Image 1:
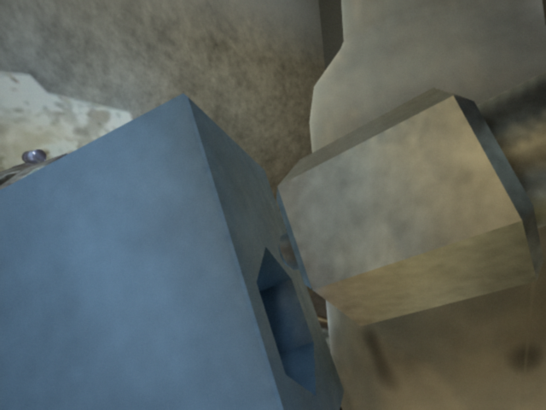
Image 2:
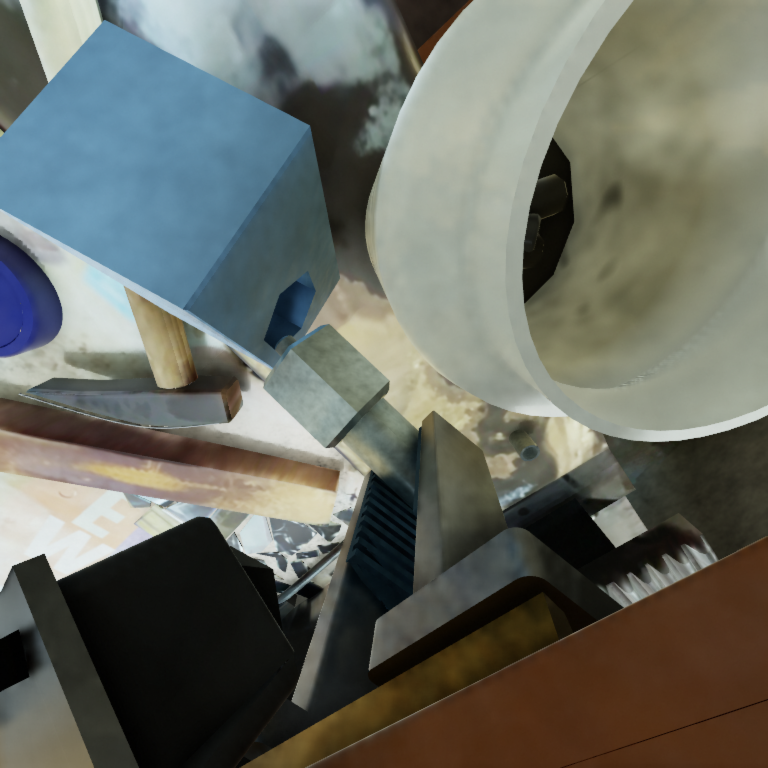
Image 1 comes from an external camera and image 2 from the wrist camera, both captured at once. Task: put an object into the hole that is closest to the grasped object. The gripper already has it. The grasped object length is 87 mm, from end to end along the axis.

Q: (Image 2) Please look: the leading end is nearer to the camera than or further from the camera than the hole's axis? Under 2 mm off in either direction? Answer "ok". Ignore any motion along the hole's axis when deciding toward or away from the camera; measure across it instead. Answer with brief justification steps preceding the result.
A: Image 2: leading end at [282, 341], hole at [292, 313]
Image 1: leading end at [286, 253], hole at [289, 316]
Let g be the gap along the axis, d the offset away from image 2's camera, and s the offset downward in image 2
s ≈ 11.3 mm
In image 2 it looks 1.4 mm out along the axis: 0.93 g + 0.37 d - 0.02 s = 1.4
In image 1 it looks -12.1 mm across the axis (down is positive): 0.98 d + 0.2 s = -12.1
Solving: g = 7.6 mm, d = -14.7 mm
So: Nearer

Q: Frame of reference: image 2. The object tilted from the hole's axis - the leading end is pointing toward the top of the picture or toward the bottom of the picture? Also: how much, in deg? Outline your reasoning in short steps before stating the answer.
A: Leading end at [282, 341]
50 mm back along its center line: [383, 438]
If it were straight, that would be at [404, 409]
The difference has a component of 35.8 px toward the bottom of the picture
At about 2.84 px/mm, that's 35.8 / 2.84 = 12.6 mm
Its back end leans asin(12.6 / 50) = 15° that way, so its leading end points toward the top of the picture
So: Up, 15 degrees

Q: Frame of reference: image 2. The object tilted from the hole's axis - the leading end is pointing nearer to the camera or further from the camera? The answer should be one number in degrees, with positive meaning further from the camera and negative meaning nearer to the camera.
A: 1
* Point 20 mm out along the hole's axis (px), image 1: [367, 289]
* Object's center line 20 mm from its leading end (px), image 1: [375, 217]
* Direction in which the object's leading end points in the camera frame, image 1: [-0.81, 0.40, 0.43]
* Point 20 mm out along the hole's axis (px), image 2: [335, 337]
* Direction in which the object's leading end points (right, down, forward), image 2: [-0.73, -0.68, 0.05]
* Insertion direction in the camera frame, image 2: [-0.88, -0.48, 0.04]
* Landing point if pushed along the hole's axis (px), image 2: [263, 332]
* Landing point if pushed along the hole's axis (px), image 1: [254, 265]
